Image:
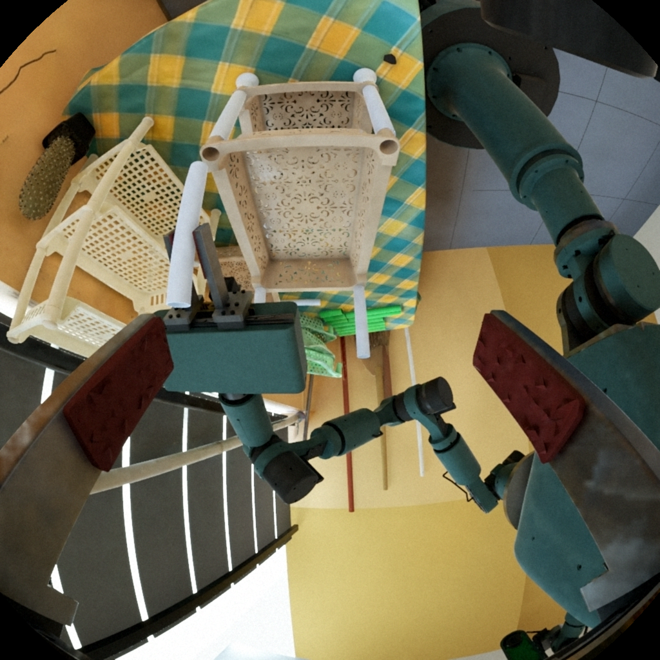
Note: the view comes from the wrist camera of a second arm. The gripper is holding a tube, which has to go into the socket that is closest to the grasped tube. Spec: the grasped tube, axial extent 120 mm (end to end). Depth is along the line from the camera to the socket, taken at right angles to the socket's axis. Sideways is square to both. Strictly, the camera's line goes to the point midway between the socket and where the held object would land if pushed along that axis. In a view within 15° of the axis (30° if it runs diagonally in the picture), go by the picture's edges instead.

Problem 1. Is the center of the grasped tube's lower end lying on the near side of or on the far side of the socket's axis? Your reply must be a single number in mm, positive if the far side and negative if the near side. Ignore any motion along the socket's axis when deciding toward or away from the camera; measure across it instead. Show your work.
Leading end at [199, 166], socket at [210, 154]
Gap along the axis ≈ 16.2 mm
Pushed straight in, it lands at [204, 155]
Its miss has a component of 3.8 px to the far side
Scale that way ≈ 0.89 px/mm
Offset = 3.8 / 0.89 = 4.3 mm
So: 4.3
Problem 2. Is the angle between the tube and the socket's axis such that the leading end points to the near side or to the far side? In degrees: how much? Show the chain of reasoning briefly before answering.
If it were straight, the tube would be seen about 40° from end-on
It's seen about 52° from end-on
Its back end leans 52 - 40 = 12° to the far side, so its leading end points to the near side
So: Near side, 12 degrees
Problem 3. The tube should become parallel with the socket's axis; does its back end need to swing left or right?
Left
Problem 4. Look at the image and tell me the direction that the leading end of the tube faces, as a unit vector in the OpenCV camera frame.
[-0.02, -0.99, 0.13]
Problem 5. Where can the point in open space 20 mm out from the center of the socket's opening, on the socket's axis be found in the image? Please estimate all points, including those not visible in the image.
[205, 167]
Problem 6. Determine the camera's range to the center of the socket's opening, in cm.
27.5 cm
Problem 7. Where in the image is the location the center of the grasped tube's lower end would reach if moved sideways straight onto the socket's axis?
[206, 164]
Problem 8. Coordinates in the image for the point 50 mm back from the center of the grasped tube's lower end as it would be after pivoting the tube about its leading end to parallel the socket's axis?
[183, 207]
